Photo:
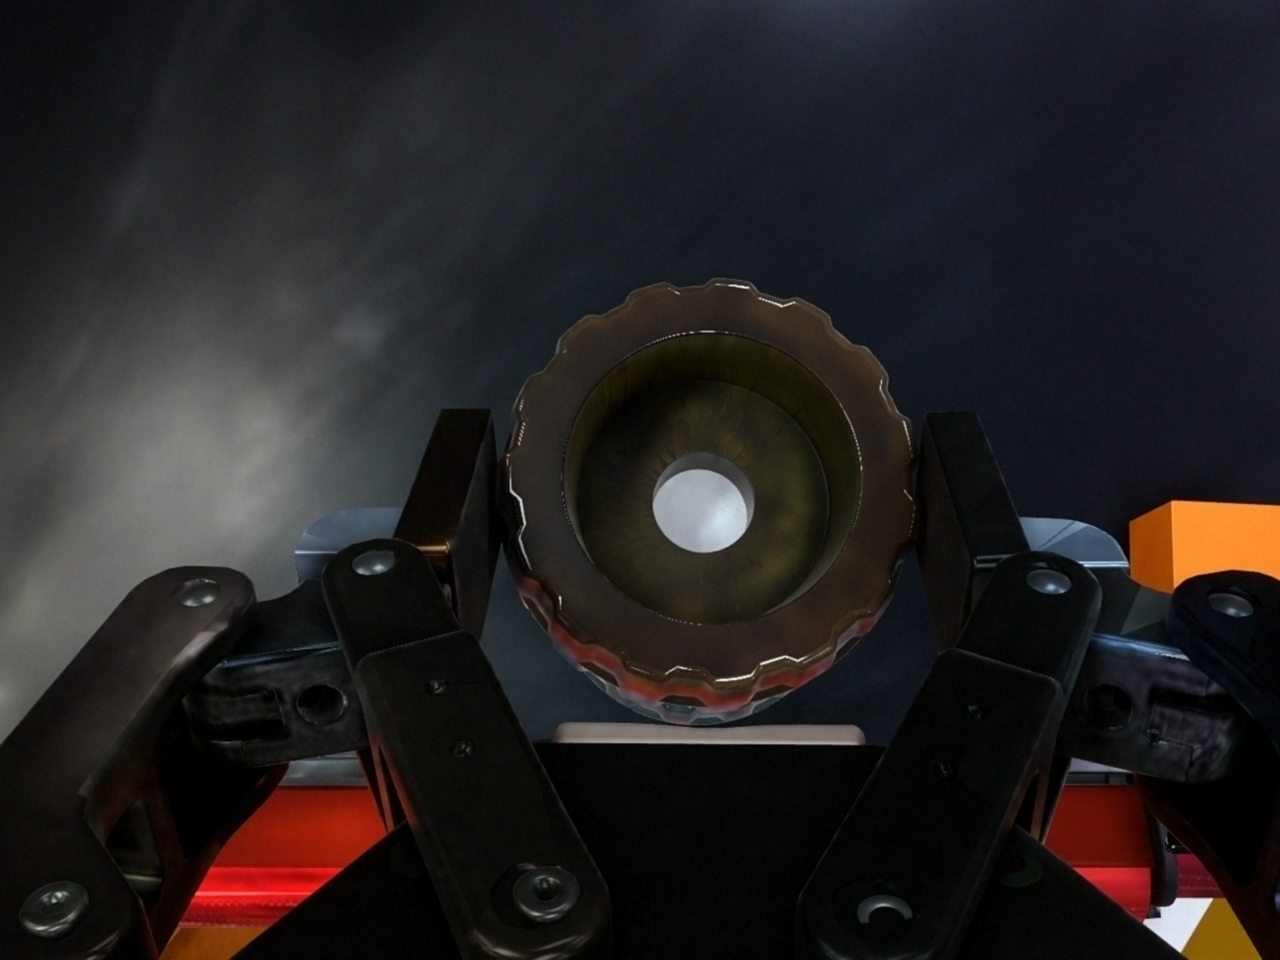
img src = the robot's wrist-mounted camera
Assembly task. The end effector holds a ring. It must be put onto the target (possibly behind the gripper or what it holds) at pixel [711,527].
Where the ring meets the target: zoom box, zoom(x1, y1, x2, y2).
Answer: zoom(320, 240, 920, 840)
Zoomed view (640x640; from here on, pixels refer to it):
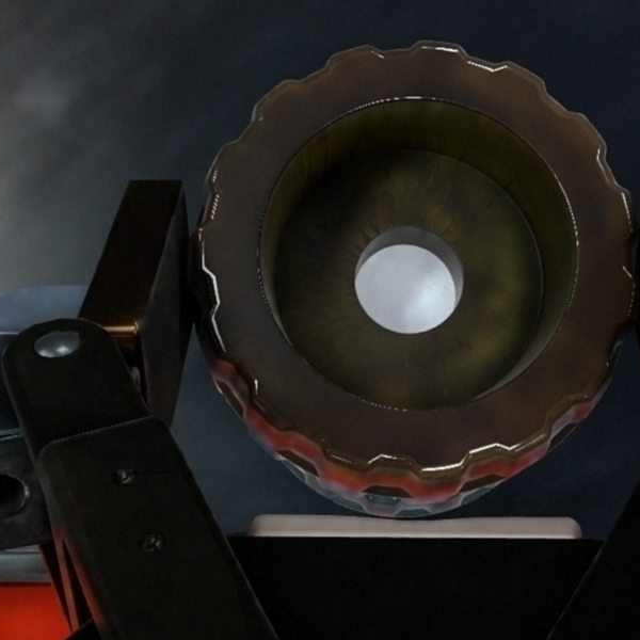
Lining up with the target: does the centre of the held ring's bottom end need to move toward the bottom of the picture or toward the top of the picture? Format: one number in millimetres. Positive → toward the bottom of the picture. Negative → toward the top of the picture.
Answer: 0.8
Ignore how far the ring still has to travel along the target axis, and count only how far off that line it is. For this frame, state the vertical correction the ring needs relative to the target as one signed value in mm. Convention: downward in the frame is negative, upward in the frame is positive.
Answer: -0.8 mm
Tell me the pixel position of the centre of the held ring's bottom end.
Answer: (403, 295)
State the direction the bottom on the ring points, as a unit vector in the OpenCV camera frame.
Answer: [-0.01, 0.21, 0.98]
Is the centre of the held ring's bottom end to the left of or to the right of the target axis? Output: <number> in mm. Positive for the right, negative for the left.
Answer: -2.5
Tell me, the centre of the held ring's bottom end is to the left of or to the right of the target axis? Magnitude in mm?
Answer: left, 2.5 mm
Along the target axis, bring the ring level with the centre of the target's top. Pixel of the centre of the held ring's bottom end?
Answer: (401, 301)
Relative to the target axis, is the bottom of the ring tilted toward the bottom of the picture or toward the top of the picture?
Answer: down
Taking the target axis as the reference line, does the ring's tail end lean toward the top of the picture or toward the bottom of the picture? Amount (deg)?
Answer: up, 2 deg
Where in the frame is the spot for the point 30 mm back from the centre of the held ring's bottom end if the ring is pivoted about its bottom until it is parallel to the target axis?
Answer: (419, 259)
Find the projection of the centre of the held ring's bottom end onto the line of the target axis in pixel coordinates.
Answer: (420, 301)
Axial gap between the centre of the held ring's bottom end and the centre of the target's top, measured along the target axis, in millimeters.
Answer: Can't tell exactly when looking along the axis: about 0 to 15 mm. A side view would help.
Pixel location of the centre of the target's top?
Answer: (417, 307)
